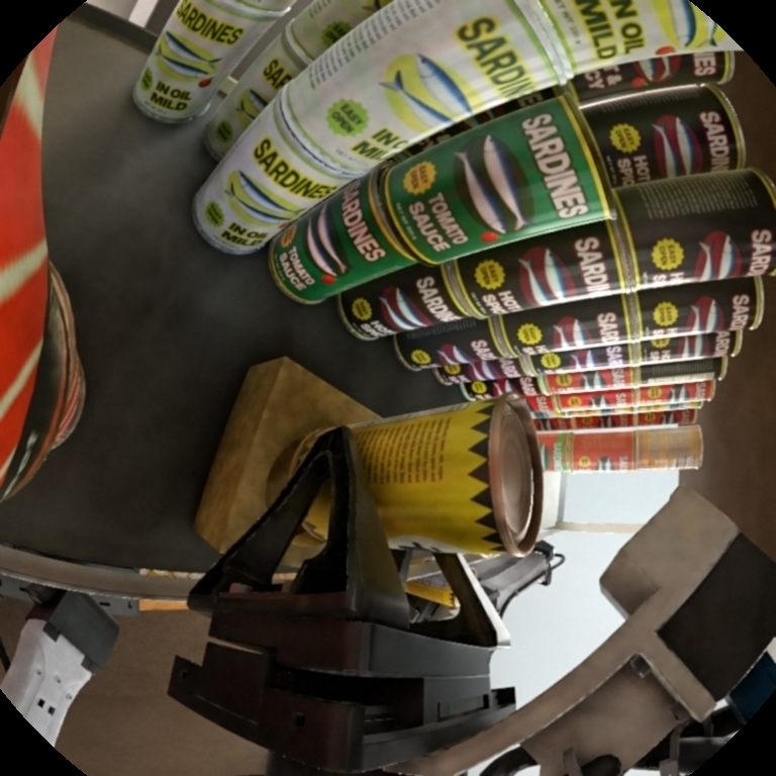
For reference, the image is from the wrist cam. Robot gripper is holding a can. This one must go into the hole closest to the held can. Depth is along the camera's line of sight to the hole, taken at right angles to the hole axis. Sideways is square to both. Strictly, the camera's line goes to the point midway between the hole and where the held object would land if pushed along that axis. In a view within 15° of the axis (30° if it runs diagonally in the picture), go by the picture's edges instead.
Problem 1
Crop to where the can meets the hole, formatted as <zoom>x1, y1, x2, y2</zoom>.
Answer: <zoom>200, 300, 580, 680</zoom>
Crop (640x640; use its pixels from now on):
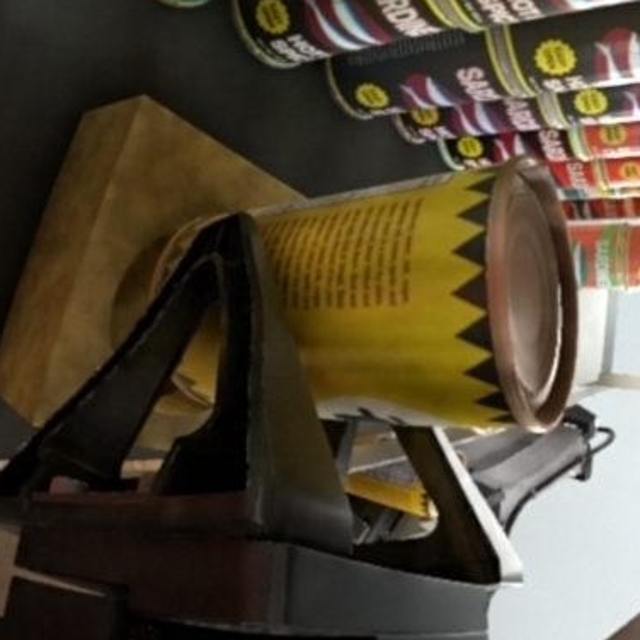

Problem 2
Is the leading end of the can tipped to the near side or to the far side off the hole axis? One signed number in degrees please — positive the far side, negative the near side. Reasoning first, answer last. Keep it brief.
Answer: If it were straight, the can would be seen about 41° from end-on
It's seen about 43° from end-on
Its back end leans 43 - 41 = 2° to the far side, so its leading end points to the near side
Answer: -2

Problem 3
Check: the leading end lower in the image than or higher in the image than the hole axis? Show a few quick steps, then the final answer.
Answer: Leading end at (227, 310), hole at (194, 323)
Gap along the axis ≈ 9.3 mm
Pushed straight in, it lands at (206, 306)
Its miss has a component of 19.2 px toward the top of the picture
Scale that way ≈ 3.46 px/mm
Offset = 19.2 / 3.46 = 5.5 mm
Answer: higher

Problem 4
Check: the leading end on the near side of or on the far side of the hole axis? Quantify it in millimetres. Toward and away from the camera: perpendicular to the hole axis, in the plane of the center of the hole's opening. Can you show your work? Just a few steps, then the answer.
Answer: Leading end at (227, 310), hole at (194, 323)
Gap along the axis ≈ 9.3 mm
Pushed straight in, it lands at (206, 306)
Its miss has a component of 9.0 px to the far side
Scale that way ≈ 2.74 px/mm
Offset = 9.0 / 2.74 = 3.3 mm
Answer: far side, 3.3 mm

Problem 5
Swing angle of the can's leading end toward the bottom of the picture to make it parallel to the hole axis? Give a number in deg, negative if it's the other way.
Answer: -8

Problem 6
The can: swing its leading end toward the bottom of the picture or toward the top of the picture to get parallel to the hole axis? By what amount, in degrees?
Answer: up, 8 deg
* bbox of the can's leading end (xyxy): [147, 214, 291, 405]
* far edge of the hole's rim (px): (261, 336)
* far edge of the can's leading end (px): (290, 324)
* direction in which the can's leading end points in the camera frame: [-0.79, 0.20, 0.58]
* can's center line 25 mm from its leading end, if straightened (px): (294, 322)
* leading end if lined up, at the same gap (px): (214, 328)
